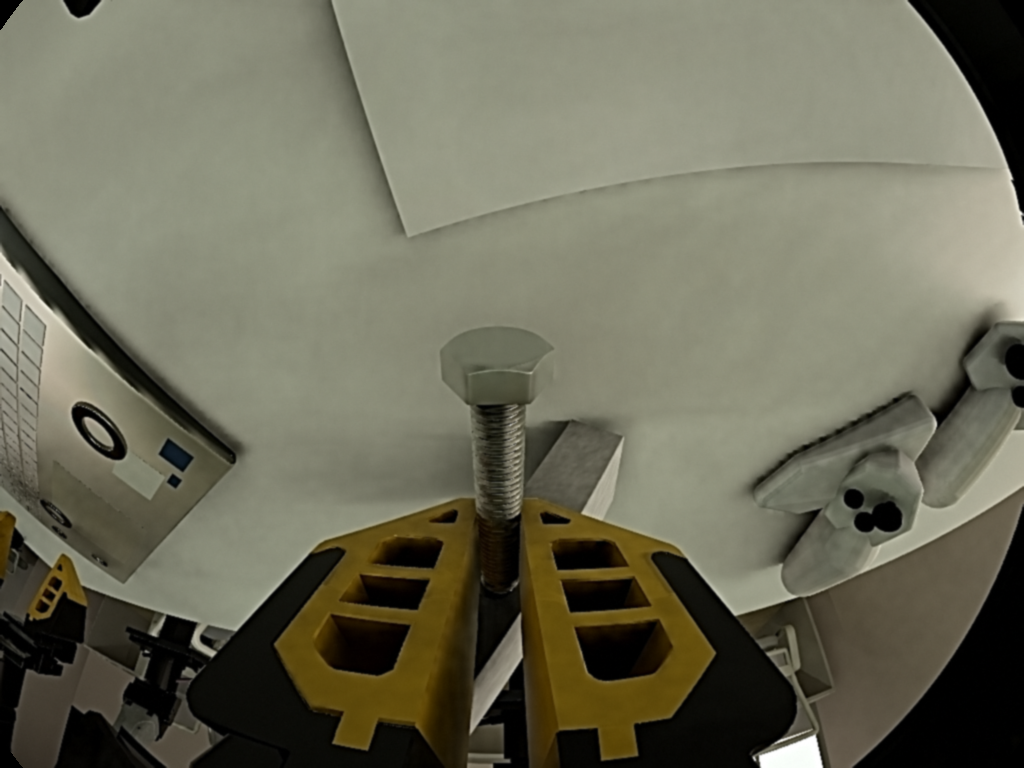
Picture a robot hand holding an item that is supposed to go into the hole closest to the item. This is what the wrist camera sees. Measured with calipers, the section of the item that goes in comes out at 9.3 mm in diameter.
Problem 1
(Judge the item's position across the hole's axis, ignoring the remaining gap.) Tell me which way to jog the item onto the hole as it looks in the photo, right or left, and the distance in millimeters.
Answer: Left, 1.2 millimeters

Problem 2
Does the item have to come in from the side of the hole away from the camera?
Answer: No

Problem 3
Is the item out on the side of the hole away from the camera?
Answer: No

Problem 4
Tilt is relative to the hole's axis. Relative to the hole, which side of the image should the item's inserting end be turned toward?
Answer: Right

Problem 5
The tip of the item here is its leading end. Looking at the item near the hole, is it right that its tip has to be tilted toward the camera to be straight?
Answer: No

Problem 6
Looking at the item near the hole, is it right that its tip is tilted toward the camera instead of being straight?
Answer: Yes
